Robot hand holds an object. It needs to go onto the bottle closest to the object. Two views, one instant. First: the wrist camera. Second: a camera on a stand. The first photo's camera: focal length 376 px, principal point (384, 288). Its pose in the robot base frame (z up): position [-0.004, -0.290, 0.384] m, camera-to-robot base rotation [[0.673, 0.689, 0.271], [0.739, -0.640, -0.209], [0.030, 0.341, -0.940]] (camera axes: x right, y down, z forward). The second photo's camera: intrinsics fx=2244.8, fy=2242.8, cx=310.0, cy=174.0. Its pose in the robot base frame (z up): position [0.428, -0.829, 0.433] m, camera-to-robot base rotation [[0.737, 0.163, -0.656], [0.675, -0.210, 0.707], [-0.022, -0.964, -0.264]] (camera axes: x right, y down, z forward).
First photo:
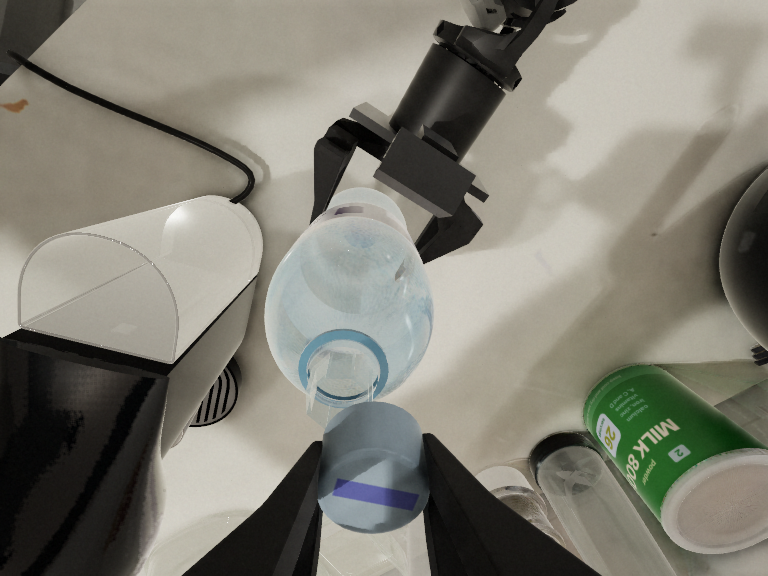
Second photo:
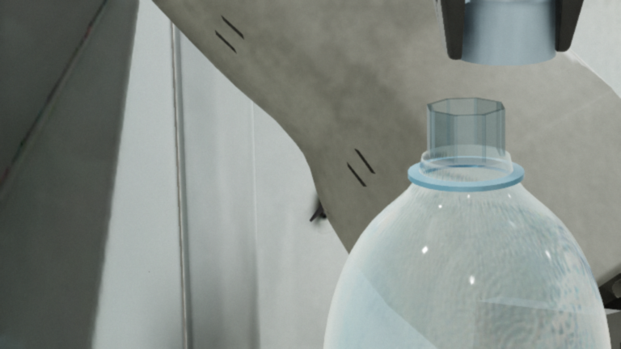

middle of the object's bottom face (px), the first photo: (373, 443)
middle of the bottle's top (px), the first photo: (339, 403)
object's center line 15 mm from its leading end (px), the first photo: (373, 488)
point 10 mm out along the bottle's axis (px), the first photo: (336, 424)
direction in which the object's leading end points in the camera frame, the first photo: [-0.04, -0.35, 0.93]
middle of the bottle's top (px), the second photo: (465, 106)
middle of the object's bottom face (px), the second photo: (504, 53)
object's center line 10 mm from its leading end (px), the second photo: (504, 18)
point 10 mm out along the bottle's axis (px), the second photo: (465, 71)
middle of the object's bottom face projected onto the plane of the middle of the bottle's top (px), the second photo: (504, 106)
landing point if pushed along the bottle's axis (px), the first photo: (372, 408)

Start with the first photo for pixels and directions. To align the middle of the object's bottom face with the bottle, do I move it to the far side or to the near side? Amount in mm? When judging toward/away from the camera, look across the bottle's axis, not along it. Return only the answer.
near side, 1 mm

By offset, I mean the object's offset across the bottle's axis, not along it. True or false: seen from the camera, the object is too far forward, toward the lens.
False

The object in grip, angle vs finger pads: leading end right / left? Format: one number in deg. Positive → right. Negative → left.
0

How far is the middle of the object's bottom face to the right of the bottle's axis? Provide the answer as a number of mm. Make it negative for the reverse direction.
11
